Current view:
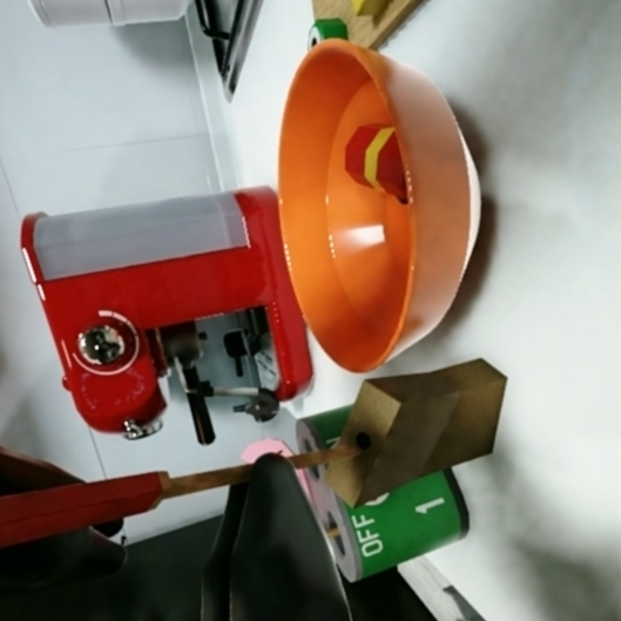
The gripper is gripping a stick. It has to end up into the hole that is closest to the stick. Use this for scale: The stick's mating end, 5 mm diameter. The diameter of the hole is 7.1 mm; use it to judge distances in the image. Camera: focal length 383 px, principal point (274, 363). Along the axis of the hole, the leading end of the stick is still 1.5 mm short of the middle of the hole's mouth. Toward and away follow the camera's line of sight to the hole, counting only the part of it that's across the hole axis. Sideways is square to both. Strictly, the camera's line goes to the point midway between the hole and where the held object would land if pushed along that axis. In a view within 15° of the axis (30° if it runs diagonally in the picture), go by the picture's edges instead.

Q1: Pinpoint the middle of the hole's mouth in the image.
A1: (363, 440)
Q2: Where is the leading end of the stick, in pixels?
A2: (359, 449)
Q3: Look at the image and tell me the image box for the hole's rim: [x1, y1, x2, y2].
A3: [356, 432, 370, 449]
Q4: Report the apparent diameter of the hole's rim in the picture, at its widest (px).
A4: 18 px
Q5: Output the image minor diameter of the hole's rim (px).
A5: 14 px
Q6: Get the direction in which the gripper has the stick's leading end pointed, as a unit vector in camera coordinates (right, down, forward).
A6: [0.72, 0.04, 0.69]
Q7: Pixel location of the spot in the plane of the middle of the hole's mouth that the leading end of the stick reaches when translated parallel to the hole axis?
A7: (361, 448)
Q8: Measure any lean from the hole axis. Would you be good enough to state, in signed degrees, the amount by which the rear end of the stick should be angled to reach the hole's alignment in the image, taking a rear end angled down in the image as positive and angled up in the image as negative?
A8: +3.3°
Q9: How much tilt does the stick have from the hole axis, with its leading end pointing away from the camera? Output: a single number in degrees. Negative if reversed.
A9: 3.4
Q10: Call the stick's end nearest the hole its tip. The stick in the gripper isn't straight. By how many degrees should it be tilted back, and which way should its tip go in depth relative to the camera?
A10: 3.4°, tip toward the camera
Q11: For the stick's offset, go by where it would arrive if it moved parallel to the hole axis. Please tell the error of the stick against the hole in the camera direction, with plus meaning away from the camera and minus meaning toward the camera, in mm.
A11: +2.0 mm
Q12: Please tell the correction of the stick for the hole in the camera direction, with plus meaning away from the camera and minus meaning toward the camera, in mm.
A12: -2.0 mm
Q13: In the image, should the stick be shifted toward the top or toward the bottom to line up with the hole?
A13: Toward the top
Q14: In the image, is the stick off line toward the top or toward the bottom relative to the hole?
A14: Toward the bottom
